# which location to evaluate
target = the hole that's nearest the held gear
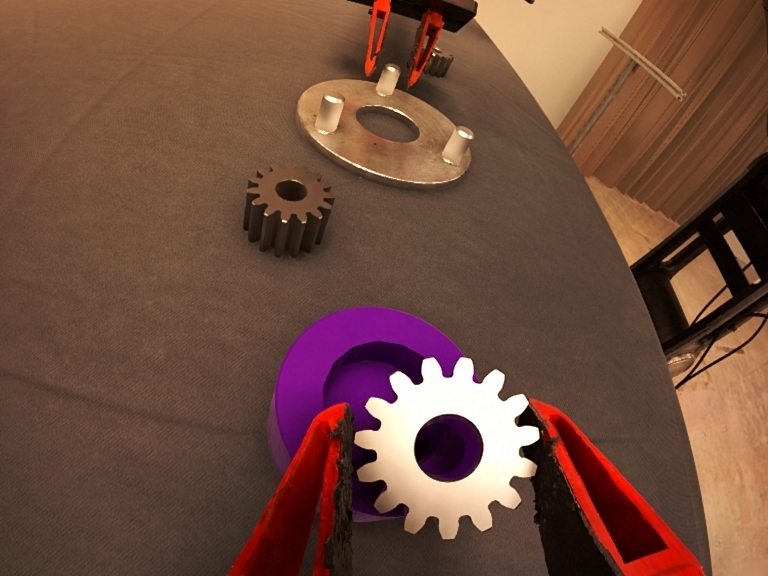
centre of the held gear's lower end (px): (438, 449)
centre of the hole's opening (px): (390, 402)
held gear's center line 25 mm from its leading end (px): (448, 447)
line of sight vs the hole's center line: 28 deg
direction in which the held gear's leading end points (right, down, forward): [0.05, 0.40, 0.91]
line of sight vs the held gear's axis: 5 deg
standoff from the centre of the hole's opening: 10.5 mm
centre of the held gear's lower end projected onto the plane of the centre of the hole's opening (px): (423, 456)

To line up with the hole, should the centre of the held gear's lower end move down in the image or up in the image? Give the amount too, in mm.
up, 16.9 mm

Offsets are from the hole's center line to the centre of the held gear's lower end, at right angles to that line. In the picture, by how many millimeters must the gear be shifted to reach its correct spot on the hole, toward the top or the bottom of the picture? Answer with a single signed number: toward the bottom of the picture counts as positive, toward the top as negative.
-16.9 mm

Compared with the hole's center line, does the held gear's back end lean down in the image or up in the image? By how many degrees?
down, 13 deg

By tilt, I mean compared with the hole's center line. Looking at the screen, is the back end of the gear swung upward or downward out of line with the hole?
downward

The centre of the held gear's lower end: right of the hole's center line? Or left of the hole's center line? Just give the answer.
right

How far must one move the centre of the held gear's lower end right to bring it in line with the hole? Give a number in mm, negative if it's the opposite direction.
-10.4
